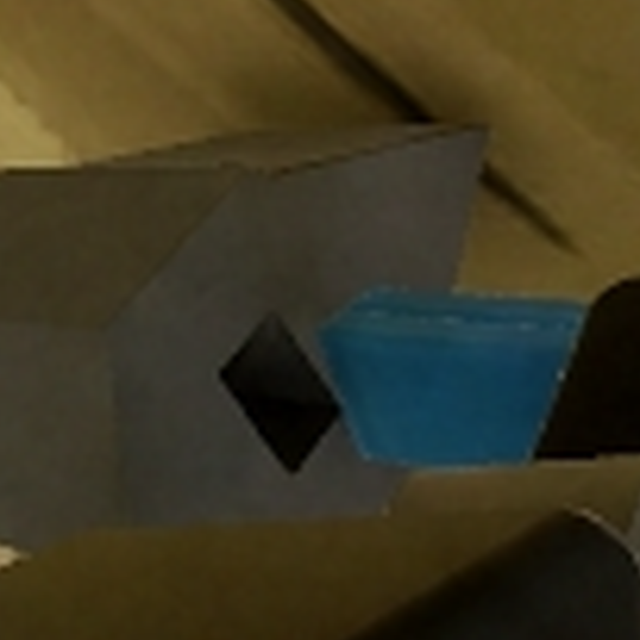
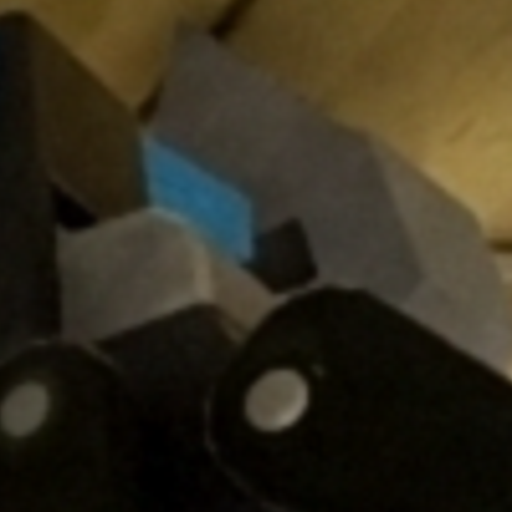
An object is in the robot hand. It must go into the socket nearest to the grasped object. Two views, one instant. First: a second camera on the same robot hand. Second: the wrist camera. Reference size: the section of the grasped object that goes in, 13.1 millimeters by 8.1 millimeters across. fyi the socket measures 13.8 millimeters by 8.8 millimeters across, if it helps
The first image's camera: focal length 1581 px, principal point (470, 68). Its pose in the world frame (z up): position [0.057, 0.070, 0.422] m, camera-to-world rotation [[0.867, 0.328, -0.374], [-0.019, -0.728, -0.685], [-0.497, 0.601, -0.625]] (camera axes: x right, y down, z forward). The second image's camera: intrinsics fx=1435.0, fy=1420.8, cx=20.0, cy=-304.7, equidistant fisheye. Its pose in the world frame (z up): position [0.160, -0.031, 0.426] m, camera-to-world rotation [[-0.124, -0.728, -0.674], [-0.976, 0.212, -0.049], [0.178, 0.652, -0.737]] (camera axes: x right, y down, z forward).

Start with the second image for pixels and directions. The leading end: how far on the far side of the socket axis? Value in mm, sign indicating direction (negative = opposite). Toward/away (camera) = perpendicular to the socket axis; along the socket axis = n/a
+3
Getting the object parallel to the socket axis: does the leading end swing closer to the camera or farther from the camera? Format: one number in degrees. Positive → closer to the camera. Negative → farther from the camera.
+1
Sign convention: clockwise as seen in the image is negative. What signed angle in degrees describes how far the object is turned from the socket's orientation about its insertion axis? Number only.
-14
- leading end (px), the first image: (364, 371)
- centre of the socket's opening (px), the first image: (282, 392)
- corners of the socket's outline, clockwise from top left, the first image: (273, 306), (343, 409), (291, 479), (217, 374)
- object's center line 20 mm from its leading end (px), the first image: (542, 391)
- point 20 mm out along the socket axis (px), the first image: (444, 412)
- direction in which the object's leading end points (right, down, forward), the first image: [-0.76, 0.04, 0.65]
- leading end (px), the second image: (202, 241)
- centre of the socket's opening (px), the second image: (259, 269)
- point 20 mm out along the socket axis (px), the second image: (179, 227)
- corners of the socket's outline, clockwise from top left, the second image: (202, 262), (298, 214), (320, 276), (220, 323)
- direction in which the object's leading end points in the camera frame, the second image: [0.56, 0.54, 0.62]
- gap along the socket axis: 10 mm
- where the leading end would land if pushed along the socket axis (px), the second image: (242, 261)
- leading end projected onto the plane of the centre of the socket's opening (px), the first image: (285, 363)
